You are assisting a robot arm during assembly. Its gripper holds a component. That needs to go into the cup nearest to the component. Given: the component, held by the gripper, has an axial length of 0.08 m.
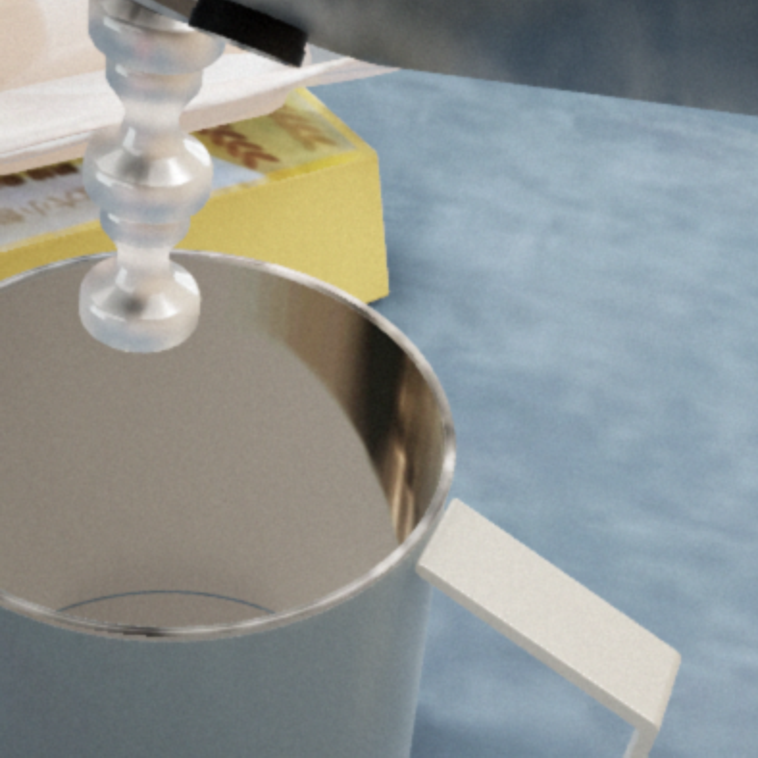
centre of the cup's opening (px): (183,415)
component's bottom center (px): (139,319)
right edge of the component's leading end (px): (198,323)
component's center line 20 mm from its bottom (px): (148,157)
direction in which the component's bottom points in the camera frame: [-0.26, 0.74, 0.63]
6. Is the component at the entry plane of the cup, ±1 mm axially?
no
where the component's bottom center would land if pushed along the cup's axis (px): (135,474)
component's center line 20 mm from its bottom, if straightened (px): (143,155)
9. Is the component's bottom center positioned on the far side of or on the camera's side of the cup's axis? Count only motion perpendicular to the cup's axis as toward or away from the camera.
camera's side
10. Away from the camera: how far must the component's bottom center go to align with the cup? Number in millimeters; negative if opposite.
9.9
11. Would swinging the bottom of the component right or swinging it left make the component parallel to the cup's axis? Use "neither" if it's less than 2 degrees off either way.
neither
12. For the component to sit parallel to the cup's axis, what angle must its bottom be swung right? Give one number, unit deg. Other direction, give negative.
1.4
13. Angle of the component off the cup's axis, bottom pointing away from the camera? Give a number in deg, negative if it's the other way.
0.5
